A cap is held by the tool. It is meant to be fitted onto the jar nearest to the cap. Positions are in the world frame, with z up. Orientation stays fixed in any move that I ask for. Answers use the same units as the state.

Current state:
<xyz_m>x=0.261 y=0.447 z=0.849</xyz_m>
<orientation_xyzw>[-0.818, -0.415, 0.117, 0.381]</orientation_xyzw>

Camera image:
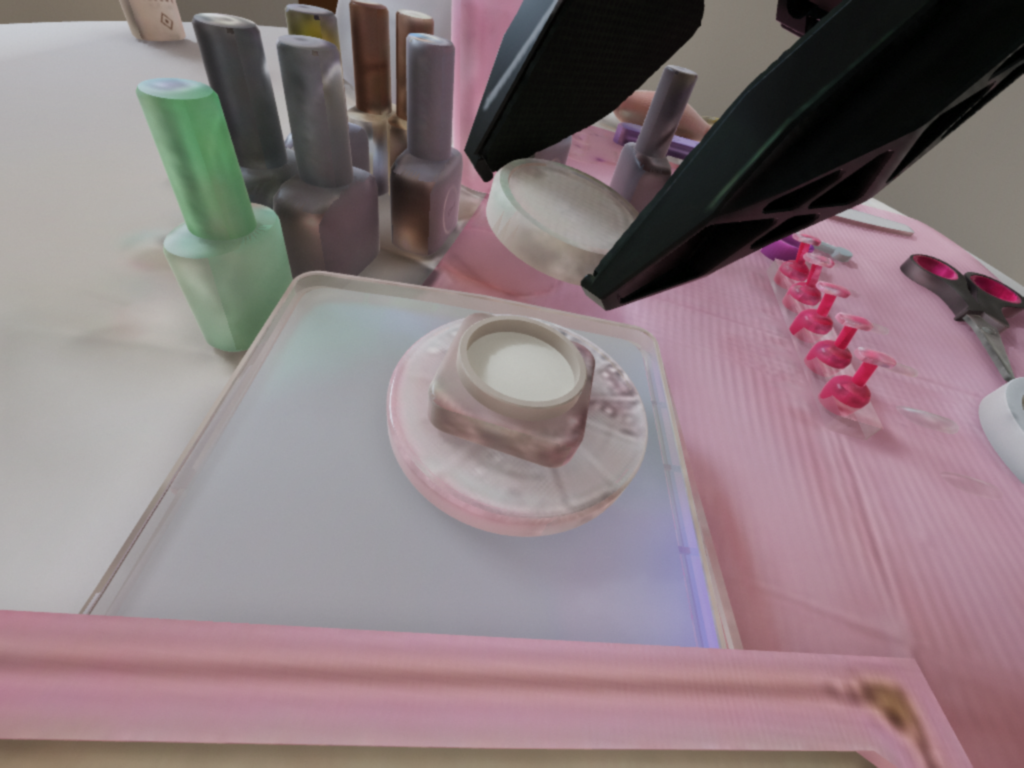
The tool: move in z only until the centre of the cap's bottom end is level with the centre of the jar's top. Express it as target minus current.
x=0.000 y=0.000 z=-0.018
